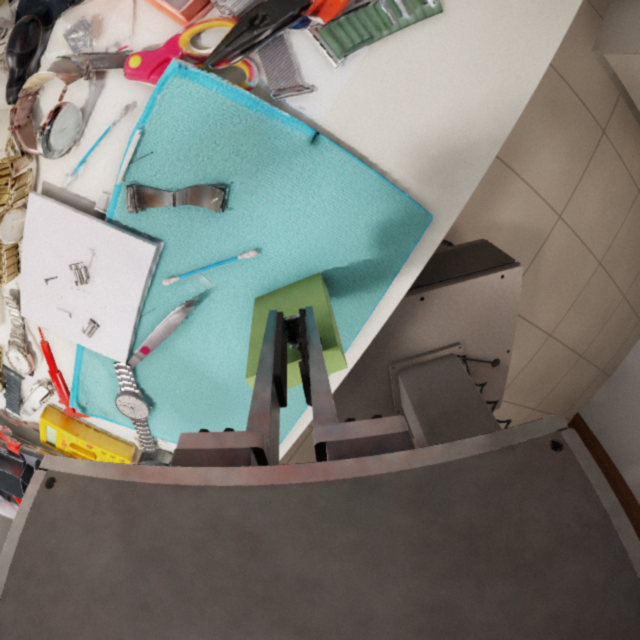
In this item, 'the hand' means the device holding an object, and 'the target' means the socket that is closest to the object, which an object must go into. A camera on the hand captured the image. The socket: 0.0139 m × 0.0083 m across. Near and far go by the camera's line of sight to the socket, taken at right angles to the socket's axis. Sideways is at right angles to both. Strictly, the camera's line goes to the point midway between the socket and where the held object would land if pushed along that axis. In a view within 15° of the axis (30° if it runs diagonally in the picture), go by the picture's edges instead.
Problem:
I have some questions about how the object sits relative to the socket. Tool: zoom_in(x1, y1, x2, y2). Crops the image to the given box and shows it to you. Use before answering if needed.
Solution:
zoom_in(250, 290, 350, 390)
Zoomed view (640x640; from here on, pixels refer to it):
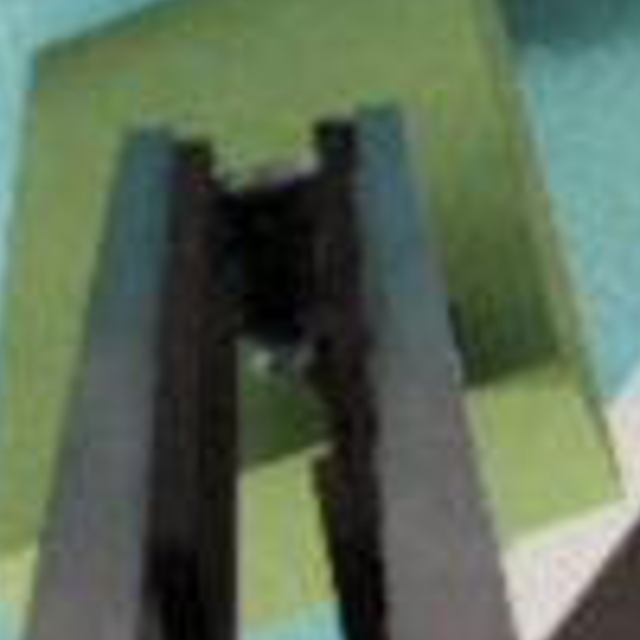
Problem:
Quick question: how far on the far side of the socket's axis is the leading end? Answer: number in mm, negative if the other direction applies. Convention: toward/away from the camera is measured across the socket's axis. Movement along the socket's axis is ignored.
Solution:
+3
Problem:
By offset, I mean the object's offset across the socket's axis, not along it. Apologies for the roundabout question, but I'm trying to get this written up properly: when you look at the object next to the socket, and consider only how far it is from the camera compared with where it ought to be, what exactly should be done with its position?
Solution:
Move it closer to the camera
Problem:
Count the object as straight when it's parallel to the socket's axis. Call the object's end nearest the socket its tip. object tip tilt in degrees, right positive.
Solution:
-9.7
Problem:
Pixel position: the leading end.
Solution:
[301, 359]
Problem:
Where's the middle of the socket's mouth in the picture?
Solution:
[379, 361]
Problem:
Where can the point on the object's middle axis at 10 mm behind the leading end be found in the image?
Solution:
[272, 263]
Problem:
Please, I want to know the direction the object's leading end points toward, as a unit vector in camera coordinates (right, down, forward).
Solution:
[0.19, 0.81, 0.56]
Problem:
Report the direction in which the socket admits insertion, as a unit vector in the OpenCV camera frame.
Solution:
[0.36, 0.76, 0.55]
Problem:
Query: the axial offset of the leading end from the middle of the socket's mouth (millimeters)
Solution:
1 mm
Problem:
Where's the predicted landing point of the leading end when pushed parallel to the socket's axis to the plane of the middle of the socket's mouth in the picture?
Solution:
[308, 372]
